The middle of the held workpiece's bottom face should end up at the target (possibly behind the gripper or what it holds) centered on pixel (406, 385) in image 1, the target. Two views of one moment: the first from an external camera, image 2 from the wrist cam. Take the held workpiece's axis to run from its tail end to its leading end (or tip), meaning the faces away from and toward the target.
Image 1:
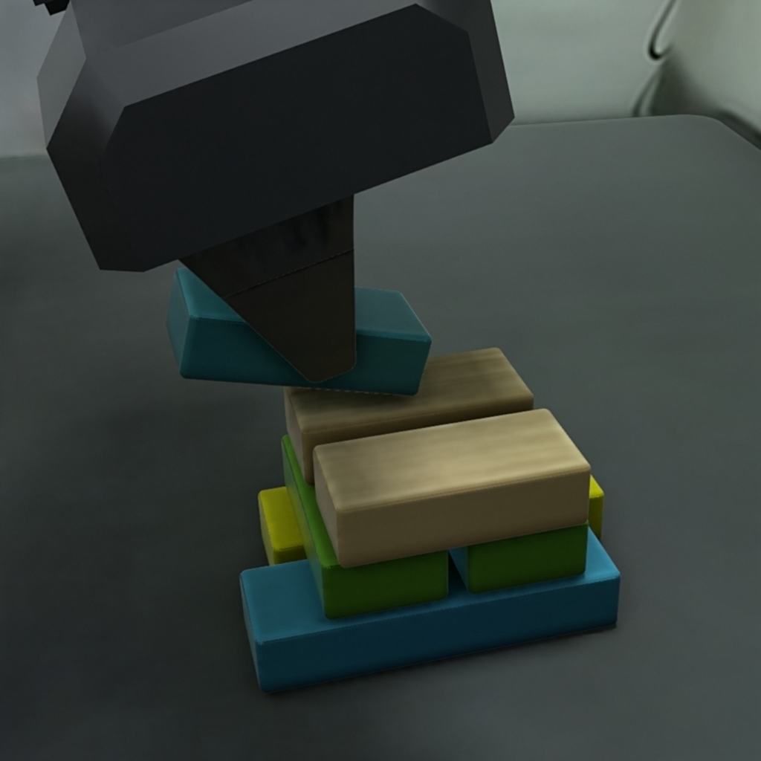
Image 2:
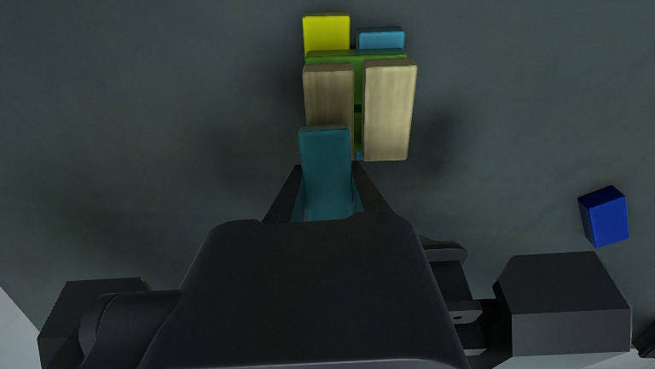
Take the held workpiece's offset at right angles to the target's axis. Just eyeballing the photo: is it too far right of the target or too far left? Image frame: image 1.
It's too far left.

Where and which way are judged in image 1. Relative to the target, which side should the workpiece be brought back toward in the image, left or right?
Right

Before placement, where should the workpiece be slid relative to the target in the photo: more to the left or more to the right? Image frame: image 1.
It should be slid more to the right.

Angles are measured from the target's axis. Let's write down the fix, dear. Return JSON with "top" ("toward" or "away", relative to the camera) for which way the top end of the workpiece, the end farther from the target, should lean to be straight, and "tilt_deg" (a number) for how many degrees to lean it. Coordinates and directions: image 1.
{"top": "toward", "tilt_deg": 2}

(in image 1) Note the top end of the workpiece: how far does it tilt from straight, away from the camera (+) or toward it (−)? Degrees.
2°

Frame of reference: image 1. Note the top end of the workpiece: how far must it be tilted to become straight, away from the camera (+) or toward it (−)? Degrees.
-2°

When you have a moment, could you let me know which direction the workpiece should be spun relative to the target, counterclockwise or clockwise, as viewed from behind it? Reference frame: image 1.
Clockwise

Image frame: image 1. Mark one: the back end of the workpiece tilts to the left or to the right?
right

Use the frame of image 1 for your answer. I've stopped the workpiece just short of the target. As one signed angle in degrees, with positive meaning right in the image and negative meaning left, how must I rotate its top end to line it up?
-15°

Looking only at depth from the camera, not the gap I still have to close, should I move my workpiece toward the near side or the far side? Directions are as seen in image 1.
Toward the far side.
